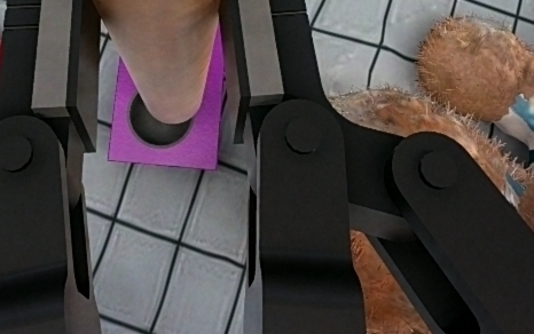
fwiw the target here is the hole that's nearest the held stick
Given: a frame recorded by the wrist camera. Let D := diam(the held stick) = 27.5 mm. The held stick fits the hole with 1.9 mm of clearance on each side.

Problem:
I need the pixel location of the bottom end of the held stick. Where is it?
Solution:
[173, 94]

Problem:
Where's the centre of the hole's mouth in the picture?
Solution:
[160, 113]

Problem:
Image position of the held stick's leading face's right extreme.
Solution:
[202, 94]

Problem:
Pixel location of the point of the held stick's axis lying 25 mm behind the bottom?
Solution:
[172, 86]

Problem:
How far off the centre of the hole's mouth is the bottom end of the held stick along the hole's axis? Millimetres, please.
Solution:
Hard to tell when looking along the axis: about 0 to 33 mm. A look from the side would settle it.

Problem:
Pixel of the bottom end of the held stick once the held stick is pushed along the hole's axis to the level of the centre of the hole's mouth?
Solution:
[173, 98]

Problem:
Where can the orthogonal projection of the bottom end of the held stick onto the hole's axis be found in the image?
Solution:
[159, 111]

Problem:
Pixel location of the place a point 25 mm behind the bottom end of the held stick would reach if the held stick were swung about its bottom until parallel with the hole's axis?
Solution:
[172, 90]

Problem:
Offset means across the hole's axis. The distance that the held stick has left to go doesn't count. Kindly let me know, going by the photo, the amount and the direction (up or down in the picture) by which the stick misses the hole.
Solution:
Up, 8 mm

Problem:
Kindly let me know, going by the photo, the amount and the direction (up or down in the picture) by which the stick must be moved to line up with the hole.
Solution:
Down, 8 mm

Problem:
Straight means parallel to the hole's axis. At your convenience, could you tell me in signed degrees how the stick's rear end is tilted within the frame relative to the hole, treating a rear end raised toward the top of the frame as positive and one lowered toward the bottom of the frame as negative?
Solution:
+3°

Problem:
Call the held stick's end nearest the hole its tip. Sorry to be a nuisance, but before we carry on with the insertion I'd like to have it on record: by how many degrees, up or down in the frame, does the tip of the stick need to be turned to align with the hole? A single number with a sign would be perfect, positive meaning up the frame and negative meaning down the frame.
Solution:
+3°

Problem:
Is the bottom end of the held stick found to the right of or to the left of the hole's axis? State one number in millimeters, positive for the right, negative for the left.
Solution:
7

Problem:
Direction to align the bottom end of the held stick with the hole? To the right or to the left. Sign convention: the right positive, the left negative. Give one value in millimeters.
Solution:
-7

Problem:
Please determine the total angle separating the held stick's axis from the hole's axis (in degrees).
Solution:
3
